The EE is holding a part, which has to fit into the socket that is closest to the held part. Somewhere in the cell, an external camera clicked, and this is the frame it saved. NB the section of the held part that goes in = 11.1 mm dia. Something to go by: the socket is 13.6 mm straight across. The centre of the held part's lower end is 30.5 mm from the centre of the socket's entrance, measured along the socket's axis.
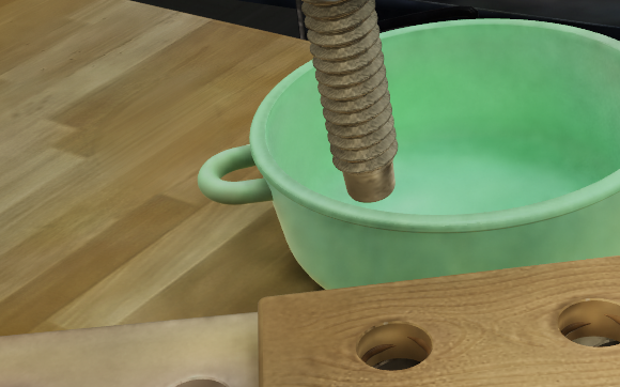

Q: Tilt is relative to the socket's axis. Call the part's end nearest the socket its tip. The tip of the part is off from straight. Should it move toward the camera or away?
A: toward

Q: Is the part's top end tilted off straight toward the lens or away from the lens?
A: Toward the lens, 4 degrees.

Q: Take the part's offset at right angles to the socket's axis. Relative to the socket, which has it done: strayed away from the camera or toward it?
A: away

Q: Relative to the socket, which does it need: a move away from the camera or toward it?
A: toward

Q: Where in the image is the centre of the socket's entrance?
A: (394, 345)

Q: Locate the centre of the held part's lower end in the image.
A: (371, 190)

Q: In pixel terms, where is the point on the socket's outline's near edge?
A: (396, 369)

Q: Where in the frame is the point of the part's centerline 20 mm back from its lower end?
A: (353, 92)

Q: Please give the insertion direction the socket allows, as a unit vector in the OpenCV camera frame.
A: [0.15, 0.83, 0.54]

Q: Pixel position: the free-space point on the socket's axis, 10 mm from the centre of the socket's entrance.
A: (389, 301)

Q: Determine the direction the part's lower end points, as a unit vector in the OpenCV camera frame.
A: [0.21, 0.78, 0.59]

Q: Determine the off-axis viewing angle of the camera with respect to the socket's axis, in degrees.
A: 51

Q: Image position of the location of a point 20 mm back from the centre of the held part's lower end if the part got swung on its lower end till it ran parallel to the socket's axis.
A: (360, 86)
